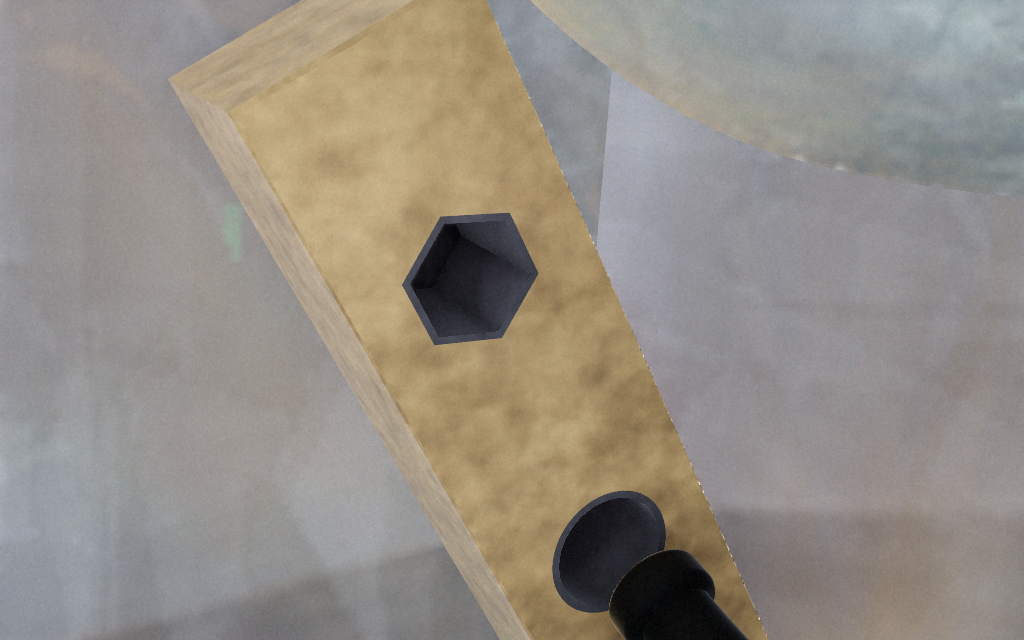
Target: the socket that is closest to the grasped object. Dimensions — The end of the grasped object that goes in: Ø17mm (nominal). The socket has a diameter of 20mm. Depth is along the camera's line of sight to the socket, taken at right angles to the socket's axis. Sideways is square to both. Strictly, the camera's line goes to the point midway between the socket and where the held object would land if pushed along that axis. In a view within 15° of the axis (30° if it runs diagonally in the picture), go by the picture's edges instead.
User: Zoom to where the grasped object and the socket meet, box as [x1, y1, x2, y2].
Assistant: [460, 420, 680, 640]
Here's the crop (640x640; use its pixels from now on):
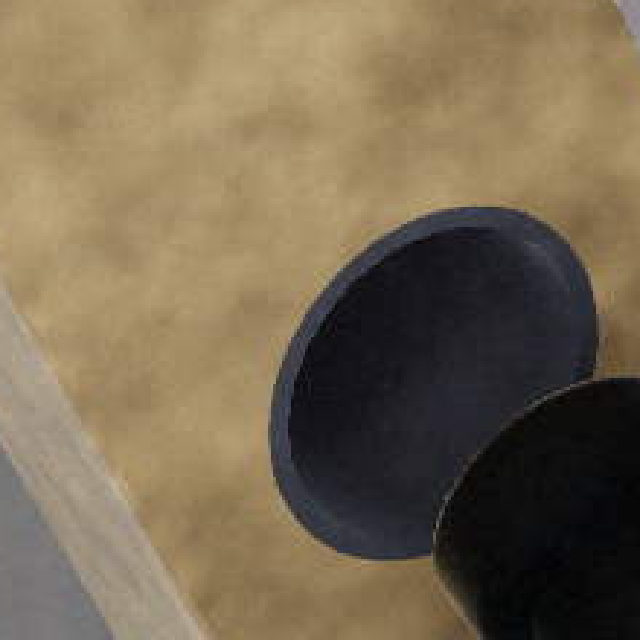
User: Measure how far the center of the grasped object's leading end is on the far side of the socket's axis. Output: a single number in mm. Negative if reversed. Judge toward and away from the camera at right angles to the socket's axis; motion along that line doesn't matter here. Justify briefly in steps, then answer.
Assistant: Leading end at [553, 484], socket at [437, 385]
Gap along the axis ≈ 13.0 mm
Pushed straight in, it lands at [430, 382]
Its miss has a component of 7.1 px closer to the camera
Scale that way ≈ 12.74 px/mm
Offset = 7.1 / 12.74 = 0.6 mm
So: -0.6
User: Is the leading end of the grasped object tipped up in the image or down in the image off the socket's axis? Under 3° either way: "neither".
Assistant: up
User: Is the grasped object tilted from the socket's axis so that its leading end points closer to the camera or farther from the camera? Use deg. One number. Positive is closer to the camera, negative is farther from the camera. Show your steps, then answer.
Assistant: If it were straight, the grasped object would be seen about 45° from end-on
It's seen about 57° from end-on
Its back end leans 57 - 45 = 12° farther from the camera, so its leading end points closer to the camera
So: 12
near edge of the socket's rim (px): [336, 301]
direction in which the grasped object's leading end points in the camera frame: [-0.47, -0.52, 0.71]
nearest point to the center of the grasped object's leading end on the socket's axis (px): [560, 487]
